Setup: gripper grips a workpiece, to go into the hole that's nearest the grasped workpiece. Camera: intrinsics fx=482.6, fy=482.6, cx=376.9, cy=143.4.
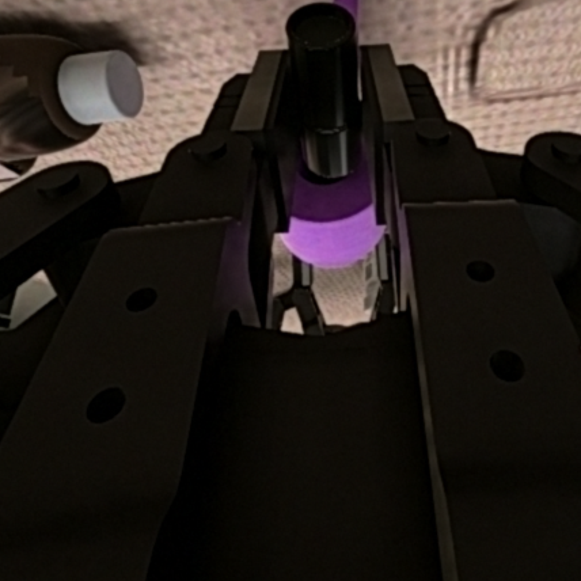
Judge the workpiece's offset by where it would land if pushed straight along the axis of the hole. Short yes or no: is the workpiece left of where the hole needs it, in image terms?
No
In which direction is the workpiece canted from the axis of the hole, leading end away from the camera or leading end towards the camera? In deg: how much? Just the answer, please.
towards, 6.2°
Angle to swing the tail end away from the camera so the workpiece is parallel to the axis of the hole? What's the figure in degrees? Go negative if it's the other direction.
-6.2
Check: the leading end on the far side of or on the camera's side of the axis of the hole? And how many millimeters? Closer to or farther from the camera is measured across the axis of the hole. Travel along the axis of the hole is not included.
0 mm
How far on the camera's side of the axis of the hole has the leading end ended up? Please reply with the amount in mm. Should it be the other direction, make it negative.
0
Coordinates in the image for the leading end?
[333, 152]
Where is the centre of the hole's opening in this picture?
[324, 156]
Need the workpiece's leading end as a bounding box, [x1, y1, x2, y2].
[303, 128, 363, 178]
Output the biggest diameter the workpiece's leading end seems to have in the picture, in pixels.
61 px
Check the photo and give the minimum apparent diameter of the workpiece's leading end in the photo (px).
50 px
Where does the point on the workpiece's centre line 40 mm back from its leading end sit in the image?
[321, 38]
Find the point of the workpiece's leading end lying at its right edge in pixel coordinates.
[363, 148]
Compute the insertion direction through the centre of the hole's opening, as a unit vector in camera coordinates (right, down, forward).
[-0.03, 0.49, 0.87]
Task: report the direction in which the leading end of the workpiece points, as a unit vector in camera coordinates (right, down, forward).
[-0.02, 0.58, 0.82]
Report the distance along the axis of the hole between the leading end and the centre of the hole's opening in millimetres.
1 mm
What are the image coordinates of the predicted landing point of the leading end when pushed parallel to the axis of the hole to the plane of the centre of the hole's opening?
[333, 154]
